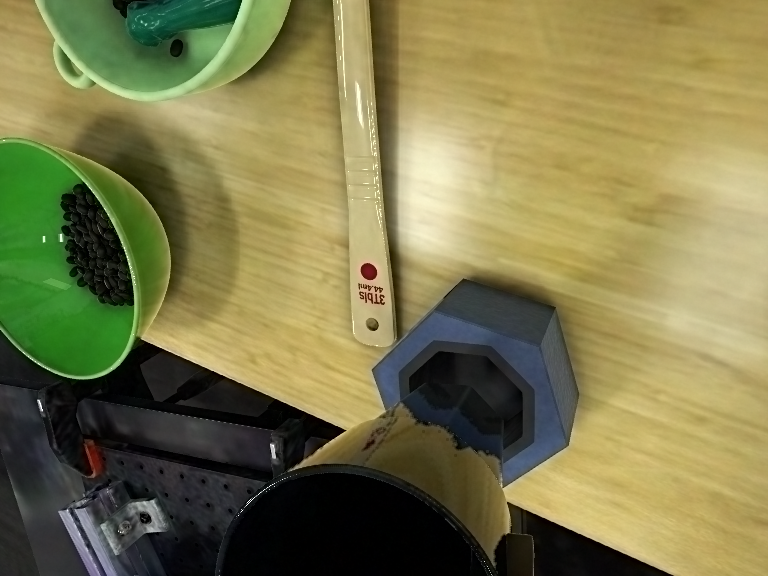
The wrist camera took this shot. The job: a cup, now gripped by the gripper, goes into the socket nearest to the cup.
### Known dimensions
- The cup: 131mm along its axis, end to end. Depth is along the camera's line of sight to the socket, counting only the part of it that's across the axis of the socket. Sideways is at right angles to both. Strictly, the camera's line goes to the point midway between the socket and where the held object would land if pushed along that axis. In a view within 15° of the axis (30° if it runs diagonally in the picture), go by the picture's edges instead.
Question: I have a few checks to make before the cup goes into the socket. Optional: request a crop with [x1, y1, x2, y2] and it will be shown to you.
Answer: [190, 166, 600, 576]
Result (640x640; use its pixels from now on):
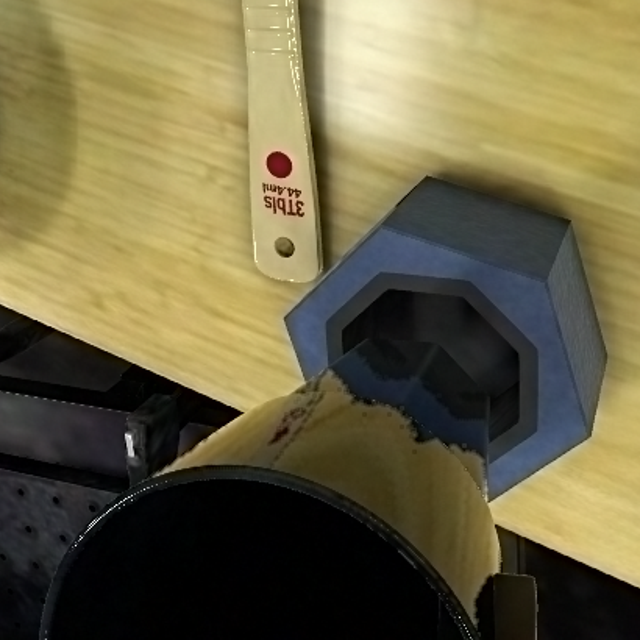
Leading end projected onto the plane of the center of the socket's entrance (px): x=429, y=375
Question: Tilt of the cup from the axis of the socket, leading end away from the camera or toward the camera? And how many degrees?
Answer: Away, 15°
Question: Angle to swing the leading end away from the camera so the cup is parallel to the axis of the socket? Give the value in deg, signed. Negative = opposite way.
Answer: -15
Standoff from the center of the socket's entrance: 29.4 mm
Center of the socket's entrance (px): x=427, y=375
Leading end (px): x=402, y=423
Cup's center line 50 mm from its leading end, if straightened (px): x=341, y=532
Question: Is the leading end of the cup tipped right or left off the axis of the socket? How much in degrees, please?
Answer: 0°
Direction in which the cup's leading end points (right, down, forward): [0.29, -0.08, 0.95]
